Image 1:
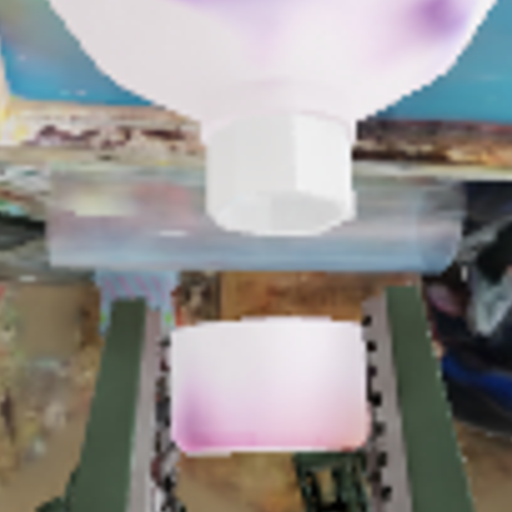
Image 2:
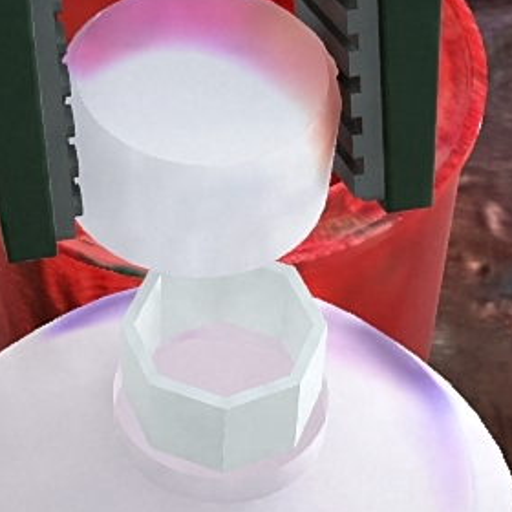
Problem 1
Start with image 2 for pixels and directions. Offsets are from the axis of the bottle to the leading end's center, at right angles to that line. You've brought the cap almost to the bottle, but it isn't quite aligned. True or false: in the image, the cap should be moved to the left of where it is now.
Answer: False
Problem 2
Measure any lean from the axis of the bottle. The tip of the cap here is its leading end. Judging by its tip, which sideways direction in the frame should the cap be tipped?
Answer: Right
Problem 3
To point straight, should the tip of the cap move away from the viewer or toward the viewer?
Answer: toward
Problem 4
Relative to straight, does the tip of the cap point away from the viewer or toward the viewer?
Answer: away
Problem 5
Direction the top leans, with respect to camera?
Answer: Toward the camera.
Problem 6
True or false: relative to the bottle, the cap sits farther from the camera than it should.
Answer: True
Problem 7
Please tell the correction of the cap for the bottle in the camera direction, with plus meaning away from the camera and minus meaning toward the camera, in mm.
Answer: -5 mm
